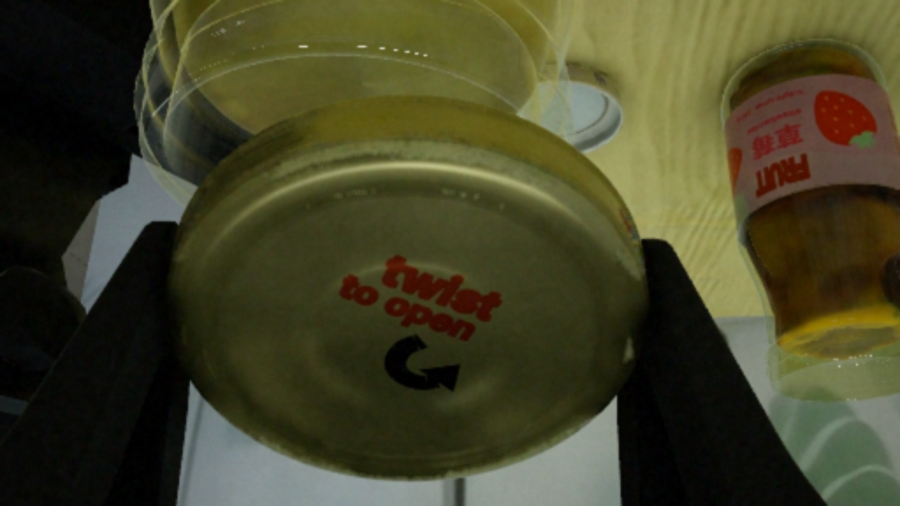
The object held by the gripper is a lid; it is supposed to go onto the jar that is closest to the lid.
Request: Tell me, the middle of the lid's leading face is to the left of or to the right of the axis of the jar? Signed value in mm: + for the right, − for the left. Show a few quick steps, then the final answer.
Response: Leading end at [410, 294], jar at [356, 175]
Gap along the axis ≈ 12.5 mm
Pushed straight on, it lands at [412, 203]
Its miss has a component of 57.9 px to the right
Scale that way ≈ 8.11 px/mm
Offset = 57.9 / 8.11 = 7.1 mm
Answer: 7.1
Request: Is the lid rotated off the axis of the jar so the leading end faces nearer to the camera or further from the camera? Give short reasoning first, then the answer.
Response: If it were straight, the lid would be seen about 67° from end-on
It's seen about 43° from end-on
Its rear end leans 67 - 43 = 24° nearer to the camera, so its leading end points further from the camera
Answer: further
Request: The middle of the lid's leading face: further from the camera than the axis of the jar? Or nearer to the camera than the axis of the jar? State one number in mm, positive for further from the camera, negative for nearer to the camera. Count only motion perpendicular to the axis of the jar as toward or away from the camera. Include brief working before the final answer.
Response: Leading end at [410, 294], jar at [356, 175]
Gap along the axis ≈ 12.5 mm
Pushed straight on, it lands at [412, 203]
Its miss has a component of 25.0 px further from the camera
Scale that way ≈ 3.95 px/mm
Offset = 25.0 / 3.95 = 6.3 mm
Answer: 6.3
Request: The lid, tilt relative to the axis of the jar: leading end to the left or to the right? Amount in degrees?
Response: right, 1 degree
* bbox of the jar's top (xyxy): [136, 42, 567, 263]
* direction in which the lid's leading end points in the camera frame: [-0.01, -0.65, 0.76]
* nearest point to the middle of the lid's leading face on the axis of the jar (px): [350, 270]
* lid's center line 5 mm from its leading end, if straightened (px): [409, 333]
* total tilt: 25 degrees
